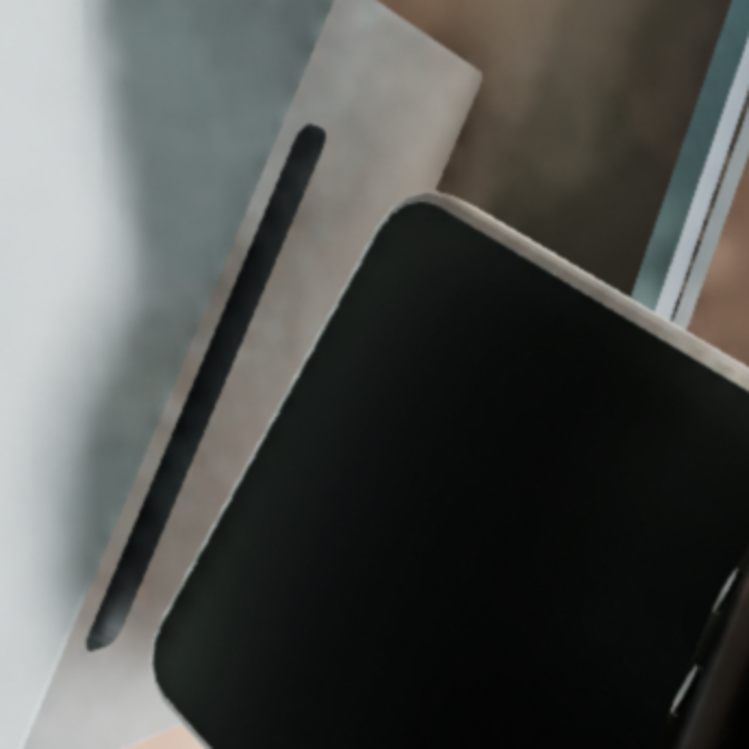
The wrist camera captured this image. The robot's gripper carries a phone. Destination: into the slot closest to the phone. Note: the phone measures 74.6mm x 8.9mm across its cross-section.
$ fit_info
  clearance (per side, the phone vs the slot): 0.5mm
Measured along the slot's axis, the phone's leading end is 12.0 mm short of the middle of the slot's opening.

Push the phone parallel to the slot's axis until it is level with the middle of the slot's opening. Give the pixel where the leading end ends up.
[206, 390]
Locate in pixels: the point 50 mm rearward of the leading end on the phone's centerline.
[551, 651]
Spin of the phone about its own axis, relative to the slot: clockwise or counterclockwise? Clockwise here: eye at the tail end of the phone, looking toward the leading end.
Clockwise
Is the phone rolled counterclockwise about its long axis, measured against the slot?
No
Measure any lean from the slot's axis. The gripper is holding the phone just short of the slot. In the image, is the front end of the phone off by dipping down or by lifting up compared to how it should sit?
up
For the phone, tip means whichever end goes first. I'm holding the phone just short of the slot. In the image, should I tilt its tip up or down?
Down
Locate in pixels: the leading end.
[282, 429]
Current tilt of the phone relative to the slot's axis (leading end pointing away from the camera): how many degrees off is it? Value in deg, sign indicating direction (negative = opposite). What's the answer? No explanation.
22
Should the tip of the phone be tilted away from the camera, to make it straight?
No
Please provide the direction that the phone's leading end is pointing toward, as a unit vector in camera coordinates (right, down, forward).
[-0.60, -0.40, 0.69]
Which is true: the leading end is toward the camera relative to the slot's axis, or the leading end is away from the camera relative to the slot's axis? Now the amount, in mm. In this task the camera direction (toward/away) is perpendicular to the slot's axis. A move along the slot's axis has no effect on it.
Away, 0.1 mm
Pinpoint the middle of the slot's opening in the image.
[206, 390]
